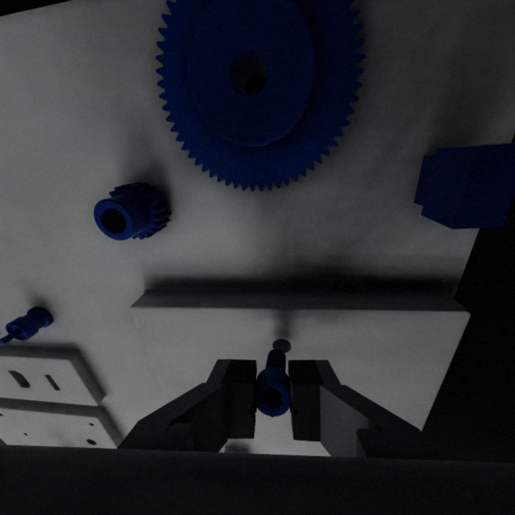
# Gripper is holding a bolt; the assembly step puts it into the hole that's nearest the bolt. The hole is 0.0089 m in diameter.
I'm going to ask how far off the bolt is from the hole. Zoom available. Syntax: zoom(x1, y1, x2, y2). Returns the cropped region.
zoom(200, 300, 330, 430)
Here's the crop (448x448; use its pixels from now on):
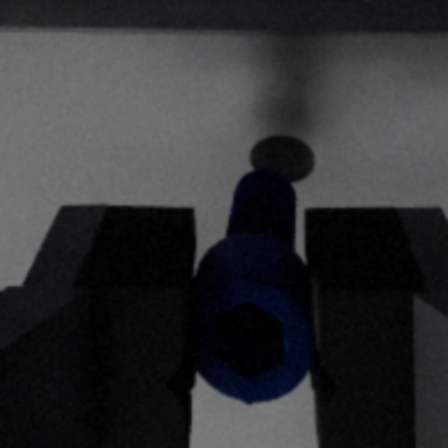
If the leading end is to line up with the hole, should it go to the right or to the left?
right
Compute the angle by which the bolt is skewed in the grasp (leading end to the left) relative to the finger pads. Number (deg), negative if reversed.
-5
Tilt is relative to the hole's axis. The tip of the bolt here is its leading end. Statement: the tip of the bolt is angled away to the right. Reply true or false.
true
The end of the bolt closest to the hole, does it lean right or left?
It leans right.
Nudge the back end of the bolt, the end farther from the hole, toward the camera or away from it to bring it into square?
Away from it
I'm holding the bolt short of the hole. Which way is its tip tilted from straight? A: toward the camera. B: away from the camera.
B
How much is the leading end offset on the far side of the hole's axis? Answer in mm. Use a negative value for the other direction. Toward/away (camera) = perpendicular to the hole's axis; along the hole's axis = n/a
-0.1
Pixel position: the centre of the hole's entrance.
(282, 160)
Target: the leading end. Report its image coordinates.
(265, 196)
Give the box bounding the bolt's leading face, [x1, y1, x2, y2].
[234, 166, 296, 227]
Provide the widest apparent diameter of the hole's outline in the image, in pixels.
65 px
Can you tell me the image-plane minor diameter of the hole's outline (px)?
46 px
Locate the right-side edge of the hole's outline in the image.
(315, 162)
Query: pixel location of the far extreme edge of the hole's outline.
(281, 183)
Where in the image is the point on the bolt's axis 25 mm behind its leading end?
(250, 320)
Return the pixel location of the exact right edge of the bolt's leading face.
(296, 200)
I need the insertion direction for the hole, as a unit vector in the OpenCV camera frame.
[0.12, -0.43, 0.90]
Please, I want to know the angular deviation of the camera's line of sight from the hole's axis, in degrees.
48°
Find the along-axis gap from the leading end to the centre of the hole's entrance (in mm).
6.5 mm
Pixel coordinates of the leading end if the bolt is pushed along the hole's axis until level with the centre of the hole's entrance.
(267, 158)
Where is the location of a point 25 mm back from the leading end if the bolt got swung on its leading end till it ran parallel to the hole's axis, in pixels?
(255, 400)
